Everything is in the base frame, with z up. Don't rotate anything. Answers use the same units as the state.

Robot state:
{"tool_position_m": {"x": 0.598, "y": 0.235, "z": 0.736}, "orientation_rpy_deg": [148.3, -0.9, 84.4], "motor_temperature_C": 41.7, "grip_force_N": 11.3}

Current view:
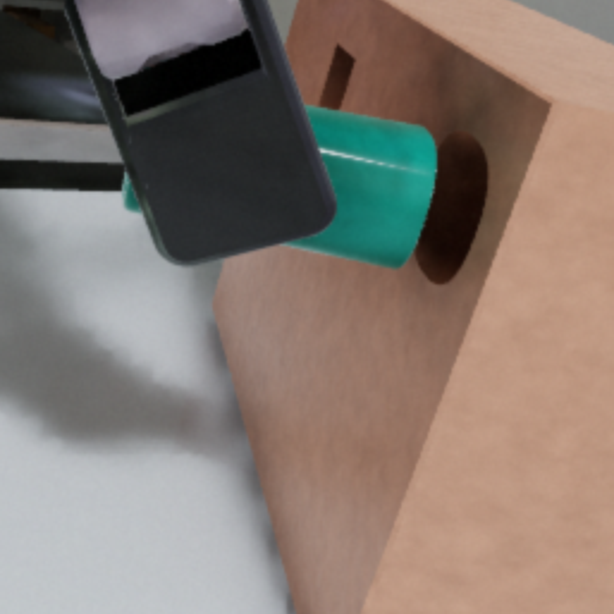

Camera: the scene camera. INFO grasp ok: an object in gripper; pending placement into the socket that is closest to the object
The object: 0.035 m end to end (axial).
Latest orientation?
[148.3, -0.9, 84.4]
